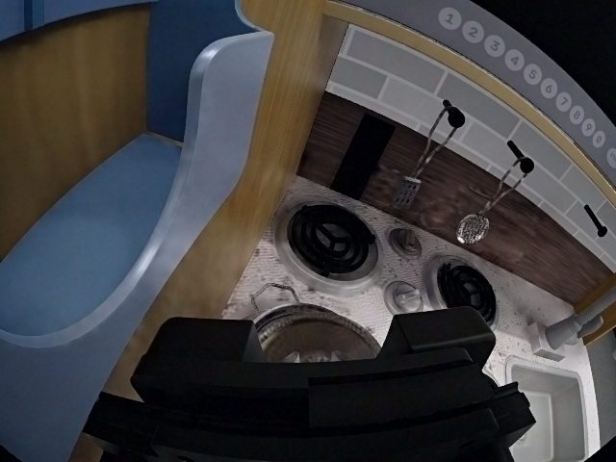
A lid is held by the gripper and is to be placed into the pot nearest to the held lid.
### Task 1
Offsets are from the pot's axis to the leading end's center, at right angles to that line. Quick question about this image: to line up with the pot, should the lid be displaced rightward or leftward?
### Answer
It should be displaced rightward.

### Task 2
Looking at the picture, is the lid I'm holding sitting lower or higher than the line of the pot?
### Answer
lower

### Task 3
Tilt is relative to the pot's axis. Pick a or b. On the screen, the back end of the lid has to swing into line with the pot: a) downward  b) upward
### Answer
a

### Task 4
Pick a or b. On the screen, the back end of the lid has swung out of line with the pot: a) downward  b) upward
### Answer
b

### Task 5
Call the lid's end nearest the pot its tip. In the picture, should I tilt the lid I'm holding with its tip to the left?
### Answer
Yes

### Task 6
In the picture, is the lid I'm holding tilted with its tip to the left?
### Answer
No
